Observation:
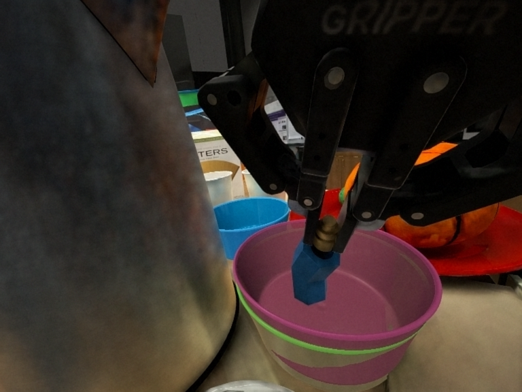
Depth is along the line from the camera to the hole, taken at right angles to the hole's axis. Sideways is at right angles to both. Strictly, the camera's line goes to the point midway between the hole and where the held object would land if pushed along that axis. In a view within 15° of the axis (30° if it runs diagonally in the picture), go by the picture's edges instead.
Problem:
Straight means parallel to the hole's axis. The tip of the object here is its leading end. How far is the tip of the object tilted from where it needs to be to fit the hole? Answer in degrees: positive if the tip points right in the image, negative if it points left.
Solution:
+11°
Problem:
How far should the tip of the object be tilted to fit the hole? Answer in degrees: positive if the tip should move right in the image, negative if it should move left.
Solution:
-11°
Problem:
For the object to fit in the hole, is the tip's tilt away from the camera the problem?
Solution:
Yes
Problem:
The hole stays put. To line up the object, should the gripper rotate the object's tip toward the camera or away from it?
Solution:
Rotate the tip 11° toward the camera.
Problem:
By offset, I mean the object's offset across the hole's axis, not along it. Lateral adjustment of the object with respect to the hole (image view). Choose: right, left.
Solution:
Right
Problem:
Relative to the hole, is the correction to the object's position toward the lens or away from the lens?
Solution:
Toward the lens
